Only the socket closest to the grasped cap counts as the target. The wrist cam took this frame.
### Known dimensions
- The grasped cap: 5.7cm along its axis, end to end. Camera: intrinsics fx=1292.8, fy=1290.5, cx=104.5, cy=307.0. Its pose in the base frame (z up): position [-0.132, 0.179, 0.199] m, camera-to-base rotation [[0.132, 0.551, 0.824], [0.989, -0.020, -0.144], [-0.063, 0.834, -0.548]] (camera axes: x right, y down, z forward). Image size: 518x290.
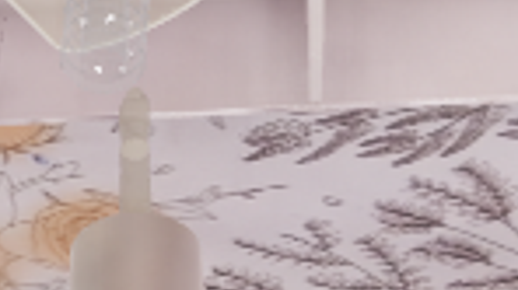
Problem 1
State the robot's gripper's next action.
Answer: Swing the grasped cap's rear end 3.2° left and 3.9° farther from the camera, pivoting on its leading end. Shift the grasped cap 0.004 m left. Then guide it straight in.

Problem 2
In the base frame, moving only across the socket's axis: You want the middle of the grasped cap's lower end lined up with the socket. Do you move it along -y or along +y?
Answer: -y

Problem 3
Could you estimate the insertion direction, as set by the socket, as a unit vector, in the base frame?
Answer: [0.00, 0.00, -1.00]

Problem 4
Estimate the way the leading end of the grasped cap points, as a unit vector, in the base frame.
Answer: [0.06, -0.07, -1.00]

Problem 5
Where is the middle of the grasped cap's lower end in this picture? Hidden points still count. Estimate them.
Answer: [134, 93]

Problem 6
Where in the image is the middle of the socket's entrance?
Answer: [102, 67]

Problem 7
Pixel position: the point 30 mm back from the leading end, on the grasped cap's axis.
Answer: [136, 274]

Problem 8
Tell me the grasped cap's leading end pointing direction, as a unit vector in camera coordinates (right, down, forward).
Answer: [0.00, -0.80, 0.60]

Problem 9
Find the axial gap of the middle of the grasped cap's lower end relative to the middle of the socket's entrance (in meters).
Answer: 0.005 m

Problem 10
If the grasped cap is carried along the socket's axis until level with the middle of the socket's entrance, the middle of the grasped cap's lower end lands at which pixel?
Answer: [135, 67]
